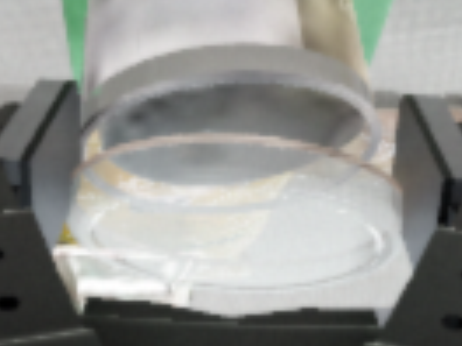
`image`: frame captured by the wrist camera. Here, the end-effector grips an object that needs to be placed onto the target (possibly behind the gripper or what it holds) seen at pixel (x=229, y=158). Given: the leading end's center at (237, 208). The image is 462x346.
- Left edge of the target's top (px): (76, 169)
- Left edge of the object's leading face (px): (70, 198)
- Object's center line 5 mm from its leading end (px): (235, 233)
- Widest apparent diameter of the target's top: 310 px
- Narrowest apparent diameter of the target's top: 136 px
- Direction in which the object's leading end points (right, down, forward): [0.05, -0.77, 0.63]
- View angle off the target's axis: 64.0 deg
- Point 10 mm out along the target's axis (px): (233, 205)
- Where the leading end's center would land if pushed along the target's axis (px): (232, 157)
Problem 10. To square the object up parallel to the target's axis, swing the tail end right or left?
Right
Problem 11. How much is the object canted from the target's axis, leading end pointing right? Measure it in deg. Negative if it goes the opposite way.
7.8
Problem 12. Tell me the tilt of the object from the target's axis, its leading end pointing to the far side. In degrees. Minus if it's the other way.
-0.7
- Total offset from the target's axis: 0.6 mm
